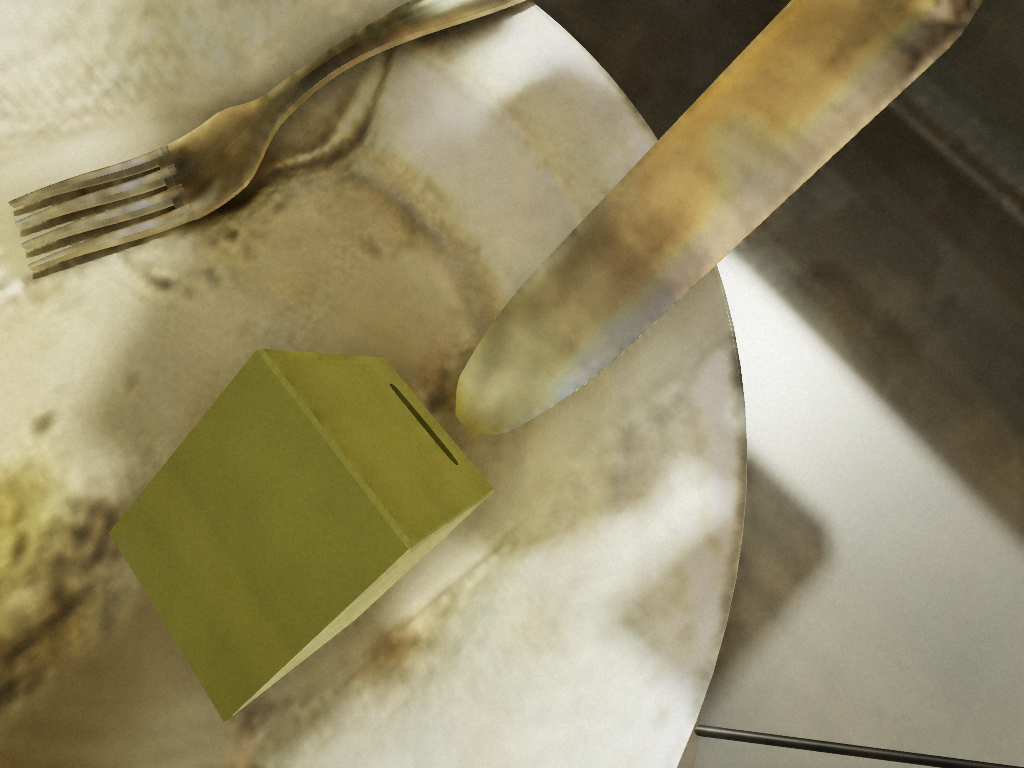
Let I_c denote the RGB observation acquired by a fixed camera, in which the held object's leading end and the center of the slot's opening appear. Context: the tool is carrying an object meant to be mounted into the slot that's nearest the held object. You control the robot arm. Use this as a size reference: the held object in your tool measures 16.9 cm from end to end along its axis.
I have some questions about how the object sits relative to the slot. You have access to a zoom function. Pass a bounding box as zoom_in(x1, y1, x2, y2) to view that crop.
zoom_in(370, 130, 860, 620)
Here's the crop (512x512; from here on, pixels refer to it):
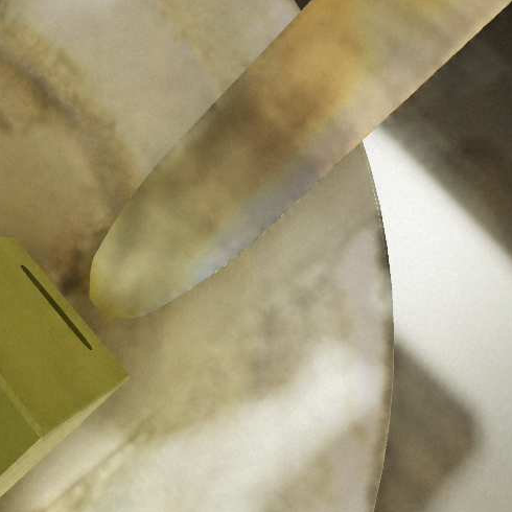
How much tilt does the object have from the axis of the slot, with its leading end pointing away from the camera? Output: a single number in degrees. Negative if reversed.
+1
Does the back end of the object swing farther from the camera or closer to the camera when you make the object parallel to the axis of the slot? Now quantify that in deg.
1° farther
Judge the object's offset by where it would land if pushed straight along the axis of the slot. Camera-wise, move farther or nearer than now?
Farther
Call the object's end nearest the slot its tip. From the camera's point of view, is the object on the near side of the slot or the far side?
The near side.
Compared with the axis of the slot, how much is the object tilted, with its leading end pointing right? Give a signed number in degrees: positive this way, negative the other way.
-1
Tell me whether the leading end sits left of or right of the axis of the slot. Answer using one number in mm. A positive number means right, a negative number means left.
+4.7
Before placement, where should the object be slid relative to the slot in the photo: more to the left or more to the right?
It should be slid more to the left.
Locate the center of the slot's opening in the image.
(55, 306)
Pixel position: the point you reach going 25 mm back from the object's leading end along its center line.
(216, 190)
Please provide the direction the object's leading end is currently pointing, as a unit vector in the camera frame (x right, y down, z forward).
[-0.70, 0.67, 0.25]
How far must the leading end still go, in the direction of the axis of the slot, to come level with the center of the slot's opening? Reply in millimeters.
7.0 mm
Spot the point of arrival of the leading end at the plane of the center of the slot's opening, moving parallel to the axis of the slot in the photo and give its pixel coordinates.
(67, 336)
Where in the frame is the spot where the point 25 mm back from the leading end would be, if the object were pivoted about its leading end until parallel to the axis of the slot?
(215, 189)
